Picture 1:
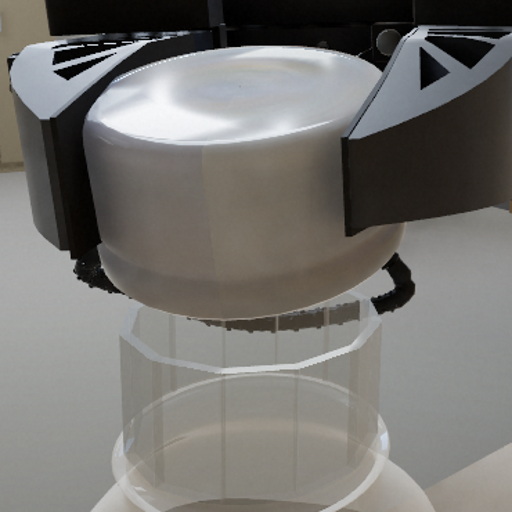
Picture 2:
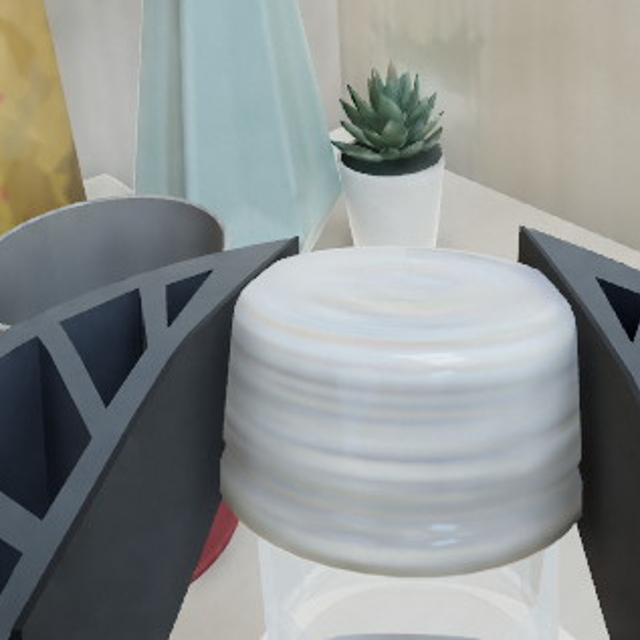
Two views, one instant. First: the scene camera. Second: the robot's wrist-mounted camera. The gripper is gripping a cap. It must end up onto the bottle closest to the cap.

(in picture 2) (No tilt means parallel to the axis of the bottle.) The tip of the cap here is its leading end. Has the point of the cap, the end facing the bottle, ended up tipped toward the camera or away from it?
Toward the camera

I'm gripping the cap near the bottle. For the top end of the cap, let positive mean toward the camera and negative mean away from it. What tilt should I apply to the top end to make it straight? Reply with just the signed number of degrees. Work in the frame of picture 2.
16

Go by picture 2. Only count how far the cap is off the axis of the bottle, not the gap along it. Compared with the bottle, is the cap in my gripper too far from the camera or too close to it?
It's too close to the camera.

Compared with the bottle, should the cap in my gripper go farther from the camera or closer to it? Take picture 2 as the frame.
It should go farther from the camera.

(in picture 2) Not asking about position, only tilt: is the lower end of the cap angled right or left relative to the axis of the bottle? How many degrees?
4° left

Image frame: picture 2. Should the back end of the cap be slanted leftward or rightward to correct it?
It should be slanted leftward.
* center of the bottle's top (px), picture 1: [255, 314]
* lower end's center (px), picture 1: [258, 228]
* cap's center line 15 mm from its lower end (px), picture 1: [245, 128]
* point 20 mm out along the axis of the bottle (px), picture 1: [255, 173]
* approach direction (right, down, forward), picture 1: [-0.04, 0.98, 0.19]
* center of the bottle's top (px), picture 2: [406, 541]
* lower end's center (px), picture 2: [401, 470]
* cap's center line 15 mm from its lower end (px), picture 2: [403, 335]
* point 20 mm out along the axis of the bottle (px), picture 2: [398, 396]
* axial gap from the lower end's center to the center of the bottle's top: 11.8 mm
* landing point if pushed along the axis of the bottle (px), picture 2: [406, 555]
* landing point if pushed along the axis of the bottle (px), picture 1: [257, 309]

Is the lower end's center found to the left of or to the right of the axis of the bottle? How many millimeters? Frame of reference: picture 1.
0.4 mm right
